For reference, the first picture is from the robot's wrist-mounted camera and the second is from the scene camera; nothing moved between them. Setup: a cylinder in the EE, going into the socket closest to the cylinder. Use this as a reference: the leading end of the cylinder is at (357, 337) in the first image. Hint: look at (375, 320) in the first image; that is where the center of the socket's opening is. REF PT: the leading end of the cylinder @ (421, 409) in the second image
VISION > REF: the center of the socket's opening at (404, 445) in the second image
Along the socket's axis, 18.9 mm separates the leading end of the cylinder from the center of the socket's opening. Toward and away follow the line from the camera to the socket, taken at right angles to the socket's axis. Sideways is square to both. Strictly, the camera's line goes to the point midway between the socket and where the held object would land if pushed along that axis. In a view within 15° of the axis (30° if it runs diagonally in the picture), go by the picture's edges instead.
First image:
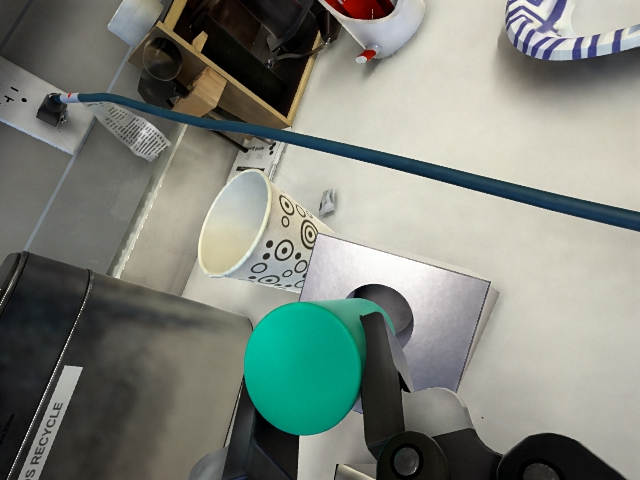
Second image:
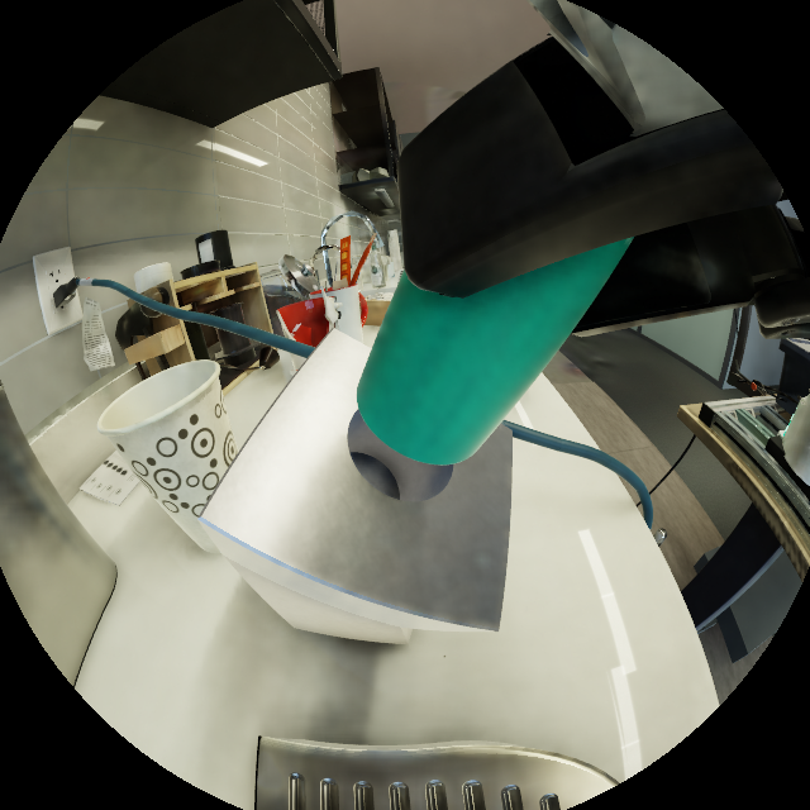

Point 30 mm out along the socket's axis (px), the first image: (366, 339)
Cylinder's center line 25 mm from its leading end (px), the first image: (339, 345)
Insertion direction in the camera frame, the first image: [0.25, -0.01, 0.97]
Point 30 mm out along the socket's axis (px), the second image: (468, 376)
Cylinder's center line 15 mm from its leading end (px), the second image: (452, 355)
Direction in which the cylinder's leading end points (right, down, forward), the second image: [-0.36, 0.69, 0.63]
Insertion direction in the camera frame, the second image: [-0.44, 0.56, 0.70]
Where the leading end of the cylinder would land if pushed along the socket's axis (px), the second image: (387, 449)
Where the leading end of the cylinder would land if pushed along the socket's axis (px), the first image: (363, 325)
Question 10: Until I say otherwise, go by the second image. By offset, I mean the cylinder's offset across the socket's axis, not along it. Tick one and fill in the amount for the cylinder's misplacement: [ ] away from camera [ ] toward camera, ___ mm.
Toward camera, 4.9 mm
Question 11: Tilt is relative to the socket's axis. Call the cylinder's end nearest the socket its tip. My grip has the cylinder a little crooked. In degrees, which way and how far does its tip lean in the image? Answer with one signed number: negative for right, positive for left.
-9°
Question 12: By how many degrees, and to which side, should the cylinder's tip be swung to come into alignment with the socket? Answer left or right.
9 degrees, left
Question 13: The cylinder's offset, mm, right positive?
-2.7 mm
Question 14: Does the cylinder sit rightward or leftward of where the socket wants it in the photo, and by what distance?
Leftward, 2.7 mm
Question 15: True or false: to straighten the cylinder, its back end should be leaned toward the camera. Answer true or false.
true
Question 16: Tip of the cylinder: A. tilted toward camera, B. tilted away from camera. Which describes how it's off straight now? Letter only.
A
